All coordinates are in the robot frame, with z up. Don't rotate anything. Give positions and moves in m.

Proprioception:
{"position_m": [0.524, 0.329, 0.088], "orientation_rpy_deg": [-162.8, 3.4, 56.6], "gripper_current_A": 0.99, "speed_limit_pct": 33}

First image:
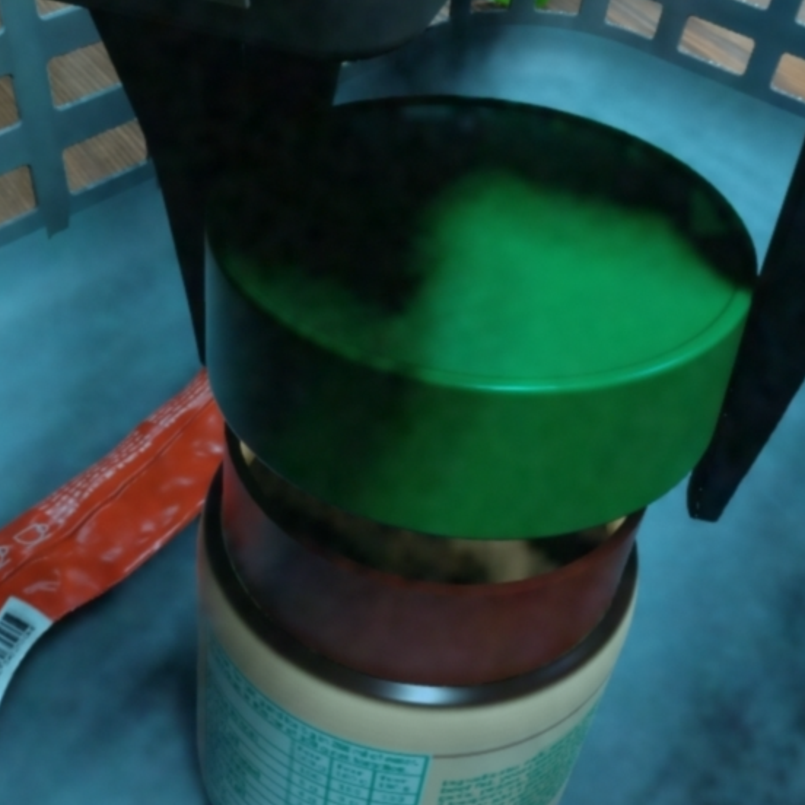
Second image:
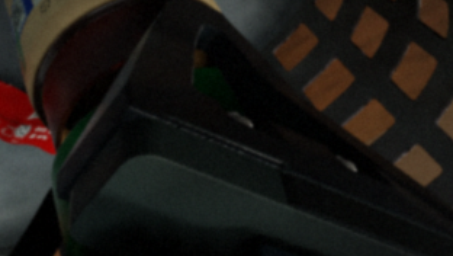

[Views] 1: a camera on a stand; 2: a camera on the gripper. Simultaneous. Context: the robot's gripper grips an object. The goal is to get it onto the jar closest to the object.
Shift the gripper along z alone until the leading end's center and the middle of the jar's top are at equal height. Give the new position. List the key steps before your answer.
Now at [0.524, 0.329, 0.088]
Move by [0.000, 0.000, -0.012]
x: 0.524 + 0.000 = 0.524
y: 0.329 + 0.000 = 0.329
z: 0.088 - 0.012 = 0.076
Answer: [0.524, 0.329, 0.076]
